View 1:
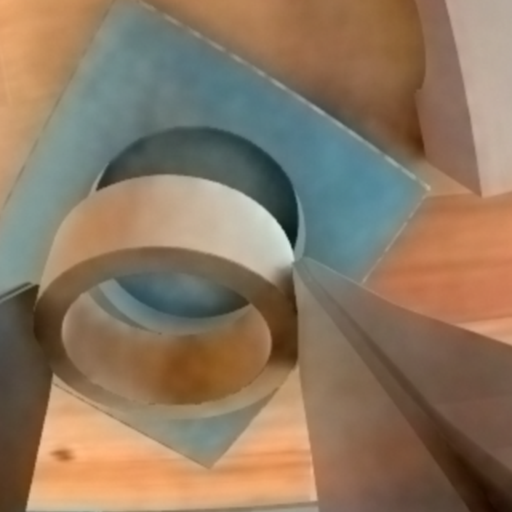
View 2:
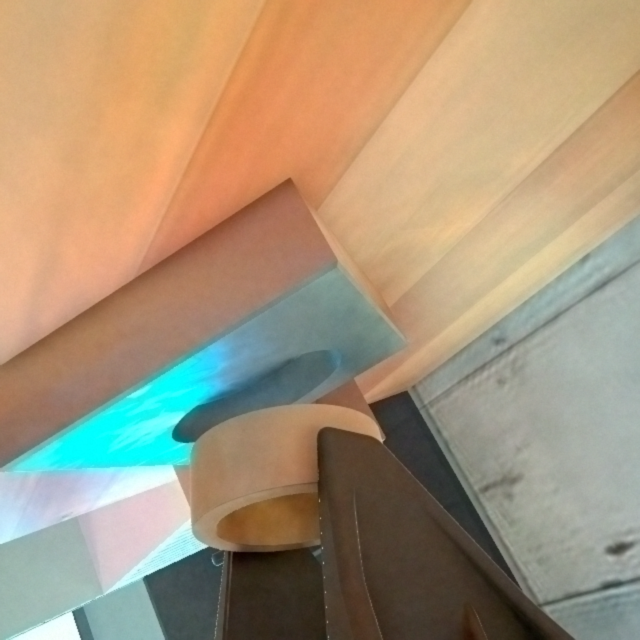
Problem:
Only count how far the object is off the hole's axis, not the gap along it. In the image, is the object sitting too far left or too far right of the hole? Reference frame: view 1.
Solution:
Left
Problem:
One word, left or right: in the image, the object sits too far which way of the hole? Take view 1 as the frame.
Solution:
left
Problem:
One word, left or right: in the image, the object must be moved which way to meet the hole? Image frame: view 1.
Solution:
right
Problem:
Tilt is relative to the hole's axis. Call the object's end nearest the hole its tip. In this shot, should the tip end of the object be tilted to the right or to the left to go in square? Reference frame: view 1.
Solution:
It should be tilted to the right.
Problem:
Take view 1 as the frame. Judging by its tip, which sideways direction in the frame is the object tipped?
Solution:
Left
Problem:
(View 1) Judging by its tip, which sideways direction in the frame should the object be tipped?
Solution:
Right
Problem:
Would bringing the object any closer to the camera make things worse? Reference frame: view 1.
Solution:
No
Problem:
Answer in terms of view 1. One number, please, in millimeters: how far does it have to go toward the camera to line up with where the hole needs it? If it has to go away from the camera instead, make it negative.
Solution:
+2.3 mm
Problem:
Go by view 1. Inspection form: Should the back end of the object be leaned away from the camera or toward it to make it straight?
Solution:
The back end should be leaned 23° toward the camera.
